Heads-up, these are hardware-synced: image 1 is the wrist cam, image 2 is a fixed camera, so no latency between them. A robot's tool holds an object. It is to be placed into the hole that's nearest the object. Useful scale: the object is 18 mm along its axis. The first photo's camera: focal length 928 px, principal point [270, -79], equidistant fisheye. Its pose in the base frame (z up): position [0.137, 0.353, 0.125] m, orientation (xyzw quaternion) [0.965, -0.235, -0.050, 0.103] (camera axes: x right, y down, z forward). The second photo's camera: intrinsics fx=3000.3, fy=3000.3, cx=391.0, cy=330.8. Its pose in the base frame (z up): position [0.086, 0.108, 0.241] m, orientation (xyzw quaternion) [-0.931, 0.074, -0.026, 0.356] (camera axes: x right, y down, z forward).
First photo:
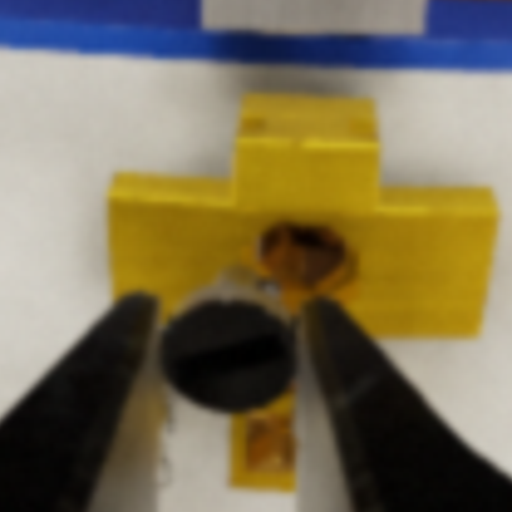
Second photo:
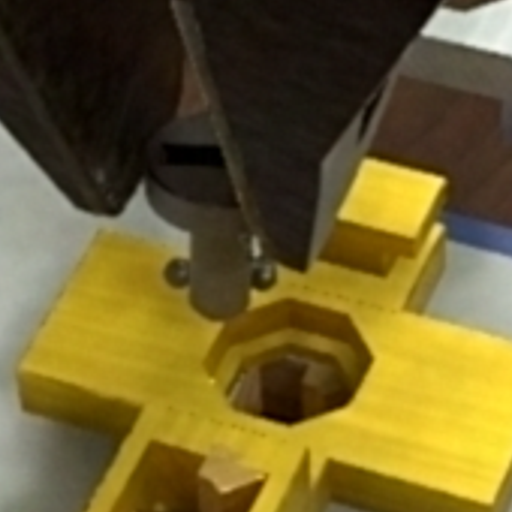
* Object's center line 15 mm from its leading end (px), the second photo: [223, 185]
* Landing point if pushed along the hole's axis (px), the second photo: [220, 335]
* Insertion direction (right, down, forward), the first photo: [0.05, -0.22, 0.97]
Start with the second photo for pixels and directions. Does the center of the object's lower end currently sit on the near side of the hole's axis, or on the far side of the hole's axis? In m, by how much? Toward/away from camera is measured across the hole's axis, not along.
Far side, 0.0038 m
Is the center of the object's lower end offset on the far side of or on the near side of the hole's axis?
Far side
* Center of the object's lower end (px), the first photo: [239, 282]
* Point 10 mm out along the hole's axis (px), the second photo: [285, 289]
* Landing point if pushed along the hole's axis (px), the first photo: [241, 266]
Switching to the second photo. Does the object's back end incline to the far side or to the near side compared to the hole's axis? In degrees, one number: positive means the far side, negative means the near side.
7
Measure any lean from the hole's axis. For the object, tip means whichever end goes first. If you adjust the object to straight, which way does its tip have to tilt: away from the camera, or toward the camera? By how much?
Away from the camera, 7 degrees
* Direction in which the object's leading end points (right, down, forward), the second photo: [-0.06, 0.76, 0.65]
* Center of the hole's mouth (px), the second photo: [288, 361]
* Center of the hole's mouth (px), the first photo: [299, 275]
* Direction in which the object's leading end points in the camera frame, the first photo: [0.03, -0.08, 1.00]
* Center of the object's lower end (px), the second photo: [219, 310]
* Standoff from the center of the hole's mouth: 0.0035 m
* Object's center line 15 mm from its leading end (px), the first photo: [231, 343]
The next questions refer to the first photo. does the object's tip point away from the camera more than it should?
yes
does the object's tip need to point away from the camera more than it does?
no
